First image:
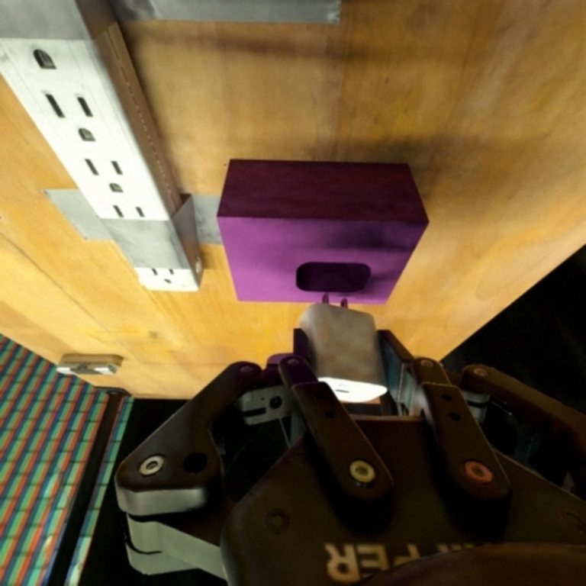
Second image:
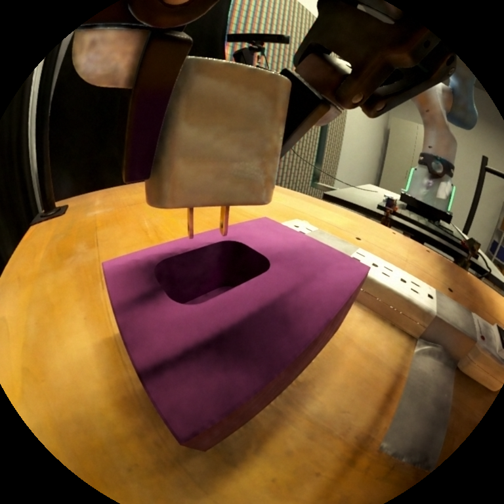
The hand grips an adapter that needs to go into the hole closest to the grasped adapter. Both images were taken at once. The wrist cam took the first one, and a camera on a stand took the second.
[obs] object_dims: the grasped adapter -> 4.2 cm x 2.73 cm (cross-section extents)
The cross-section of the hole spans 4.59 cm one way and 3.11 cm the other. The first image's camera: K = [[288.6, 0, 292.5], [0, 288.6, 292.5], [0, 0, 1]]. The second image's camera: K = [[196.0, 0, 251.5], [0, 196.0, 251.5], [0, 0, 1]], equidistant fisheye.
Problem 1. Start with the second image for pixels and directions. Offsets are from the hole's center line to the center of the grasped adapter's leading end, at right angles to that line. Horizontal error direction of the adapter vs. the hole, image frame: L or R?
L
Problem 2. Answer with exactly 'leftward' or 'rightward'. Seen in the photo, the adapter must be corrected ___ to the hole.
rightward
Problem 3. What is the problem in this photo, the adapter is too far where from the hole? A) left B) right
A
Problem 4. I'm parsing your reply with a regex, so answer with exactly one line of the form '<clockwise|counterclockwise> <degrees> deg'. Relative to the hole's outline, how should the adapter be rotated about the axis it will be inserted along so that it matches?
counterclockwise 20 deg
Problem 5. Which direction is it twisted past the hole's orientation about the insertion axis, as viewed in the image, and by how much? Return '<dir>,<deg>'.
clockwise,20
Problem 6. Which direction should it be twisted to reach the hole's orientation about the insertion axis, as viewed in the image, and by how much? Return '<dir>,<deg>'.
counterclockwise,20
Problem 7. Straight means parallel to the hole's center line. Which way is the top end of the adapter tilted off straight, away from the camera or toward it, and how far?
Toward the camera, 2 degrees
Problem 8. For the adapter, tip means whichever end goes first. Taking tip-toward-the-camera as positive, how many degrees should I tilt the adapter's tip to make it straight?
2 degrees
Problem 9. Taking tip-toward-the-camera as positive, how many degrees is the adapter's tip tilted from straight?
-2 degrees
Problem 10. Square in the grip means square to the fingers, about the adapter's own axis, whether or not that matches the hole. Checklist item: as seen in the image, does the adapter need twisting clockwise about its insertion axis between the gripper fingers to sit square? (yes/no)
No
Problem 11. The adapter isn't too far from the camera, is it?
Yes, it is.
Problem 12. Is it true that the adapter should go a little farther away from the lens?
No
